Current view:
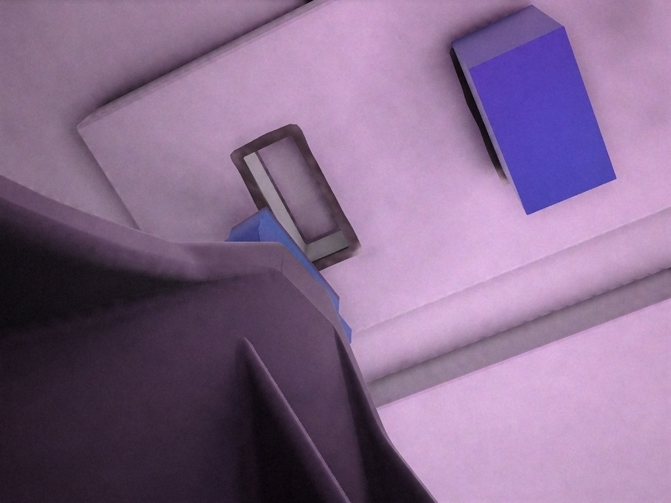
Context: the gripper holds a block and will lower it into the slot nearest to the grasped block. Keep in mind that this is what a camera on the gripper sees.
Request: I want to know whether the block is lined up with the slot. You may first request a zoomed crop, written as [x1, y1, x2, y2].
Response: [150, 110, 460, 420]
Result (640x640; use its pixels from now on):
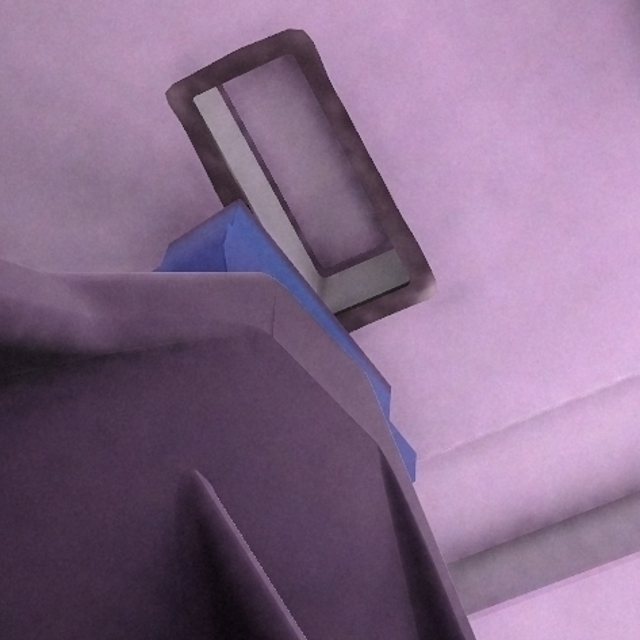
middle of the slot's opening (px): (304, 193)
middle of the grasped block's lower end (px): (282, 317)
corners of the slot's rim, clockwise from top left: (187, 98), (292, 49), (414, 284), (314, 326)
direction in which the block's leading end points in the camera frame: [0.04, -0.44, 0.90]
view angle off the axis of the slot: 22°
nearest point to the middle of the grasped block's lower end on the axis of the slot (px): (297, 229)
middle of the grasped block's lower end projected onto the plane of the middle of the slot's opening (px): (289, 278)

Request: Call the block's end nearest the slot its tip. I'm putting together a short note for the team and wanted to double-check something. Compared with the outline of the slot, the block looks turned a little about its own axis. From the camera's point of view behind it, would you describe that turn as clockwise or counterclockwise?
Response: Counterclockwise

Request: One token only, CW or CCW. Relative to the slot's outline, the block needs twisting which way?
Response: CW

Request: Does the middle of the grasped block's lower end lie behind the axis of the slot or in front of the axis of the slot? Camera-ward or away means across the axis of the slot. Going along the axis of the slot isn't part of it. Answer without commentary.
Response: behind

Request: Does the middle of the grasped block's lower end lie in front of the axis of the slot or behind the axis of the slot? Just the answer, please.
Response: behind
